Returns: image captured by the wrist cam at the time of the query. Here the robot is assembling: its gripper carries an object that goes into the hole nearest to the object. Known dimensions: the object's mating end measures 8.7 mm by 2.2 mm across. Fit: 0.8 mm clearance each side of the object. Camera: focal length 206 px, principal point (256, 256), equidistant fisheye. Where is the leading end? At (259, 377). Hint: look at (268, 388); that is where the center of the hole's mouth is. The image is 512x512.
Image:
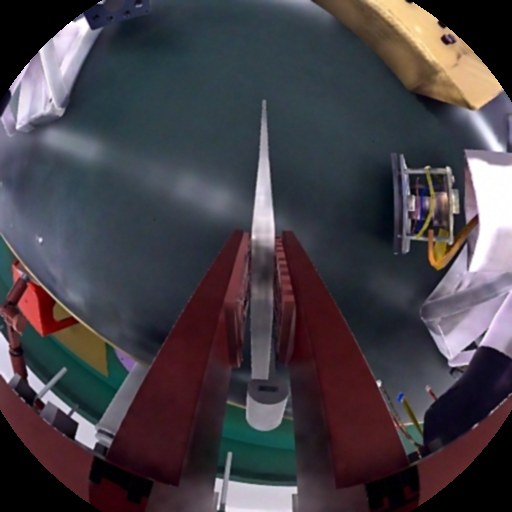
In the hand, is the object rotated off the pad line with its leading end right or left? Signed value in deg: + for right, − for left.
0
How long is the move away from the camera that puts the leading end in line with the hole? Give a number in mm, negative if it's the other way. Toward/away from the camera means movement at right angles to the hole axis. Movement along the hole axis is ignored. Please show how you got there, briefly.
Leading end at (259, 377), hole at (268, 388)
Gap along the axis ≈ 12.6 mm
Pushed straight in, it lands at (258, 391)
Its miss has a component of 3.8 px closer to the camera
Scale that way ≈ 1.29 px/mm
Offset = 3.8 / 1.29 = 2.9 mm
So: 2.9
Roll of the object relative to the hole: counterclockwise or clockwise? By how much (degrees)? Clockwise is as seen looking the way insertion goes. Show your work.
Across its leading end, its midline runs from (251, 377) to (268, 378)
Matched to the hole, that would run from (251, 377) to (267, 378)
So it's rolled about 1° counterclockwise
So: Counterclockwise, 1°
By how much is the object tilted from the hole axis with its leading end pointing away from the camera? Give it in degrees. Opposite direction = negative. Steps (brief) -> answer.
If it were straight, the object would be seen about 42° from end-on
It's seen about 40° from end-on
Its tail end leans 42 - 40 = 2° closer to the camera, so its leading end points farther from the camera
So: 2
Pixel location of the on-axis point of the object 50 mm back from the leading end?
(263, 295)
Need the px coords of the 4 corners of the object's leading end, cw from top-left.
(252, 375), (268, 376), (267, 379), (251, 378)
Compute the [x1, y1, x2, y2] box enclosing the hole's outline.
[258, 385, 277, 391]
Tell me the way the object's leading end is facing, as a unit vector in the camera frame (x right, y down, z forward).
[-0.02, 0.96, 0.28]
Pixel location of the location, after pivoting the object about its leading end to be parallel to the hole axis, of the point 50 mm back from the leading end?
(266, 293)
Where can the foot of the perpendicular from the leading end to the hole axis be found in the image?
(270, 374)
